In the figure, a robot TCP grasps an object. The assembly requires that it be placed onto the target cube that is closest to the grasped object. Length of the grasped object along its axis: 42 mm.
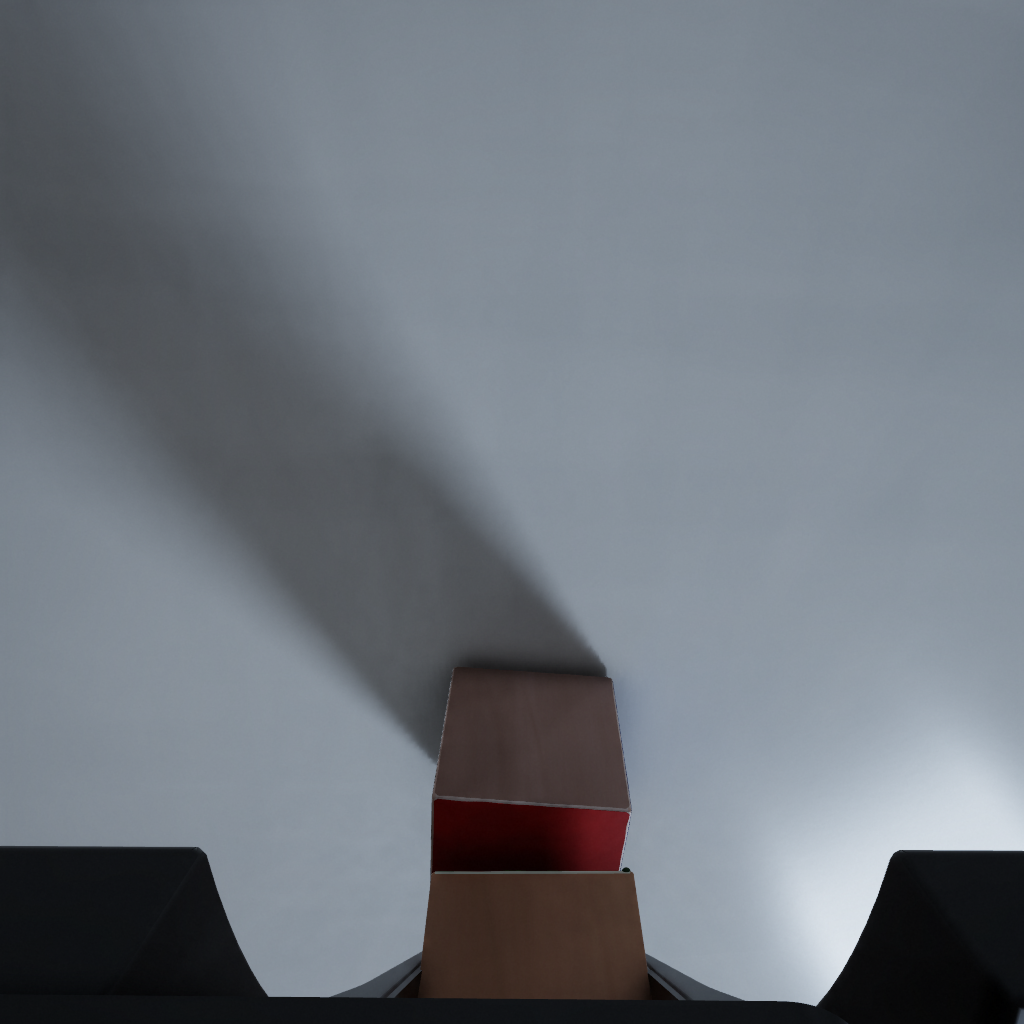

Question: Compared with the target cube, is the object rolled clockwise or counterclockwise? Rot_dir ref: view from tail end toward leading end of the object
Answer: Counterclockwise

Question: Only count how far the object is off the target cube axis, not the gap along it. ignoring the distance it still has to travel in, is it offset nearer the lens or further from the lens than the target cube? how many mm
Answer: further from the lens, 6 mm

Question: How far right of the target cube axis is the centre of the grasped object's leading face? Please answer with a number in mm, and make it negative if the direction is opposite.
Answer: 2

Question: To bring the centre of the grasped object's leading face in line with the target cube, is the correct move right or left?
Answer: Left

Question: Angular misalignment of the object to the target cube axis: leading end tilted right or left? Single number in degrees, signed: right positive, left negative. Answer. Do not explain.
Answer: -1

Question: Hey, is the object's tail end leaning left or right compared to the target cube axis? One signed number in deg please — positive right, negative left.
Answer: 1

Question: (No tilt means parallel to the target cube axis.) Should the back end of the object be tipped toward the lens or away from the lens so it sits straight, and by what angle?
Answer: Toward the lens, 4°

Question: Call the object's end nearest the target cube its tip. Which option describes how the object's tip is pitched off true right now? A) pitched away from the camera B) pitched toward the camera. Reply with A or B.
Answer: B
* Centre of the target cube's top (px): (524,871)
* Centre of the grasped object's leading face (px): (533,924)
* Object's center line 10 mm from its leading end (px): (533,976)
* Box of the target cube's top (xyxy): [428, 796, 633, 938]
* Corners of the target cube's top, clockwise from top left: (430,796), (633,810), (608,938), (428,926)
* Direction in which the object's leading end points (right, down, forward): [0.01, -0.50, 0.87]
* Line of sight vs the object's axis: 60°
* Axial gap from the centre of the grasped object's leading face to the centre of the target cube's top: 8 mm
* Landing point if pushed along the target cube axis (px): (533,890)
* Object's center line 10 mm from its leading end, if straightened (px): (532,974)
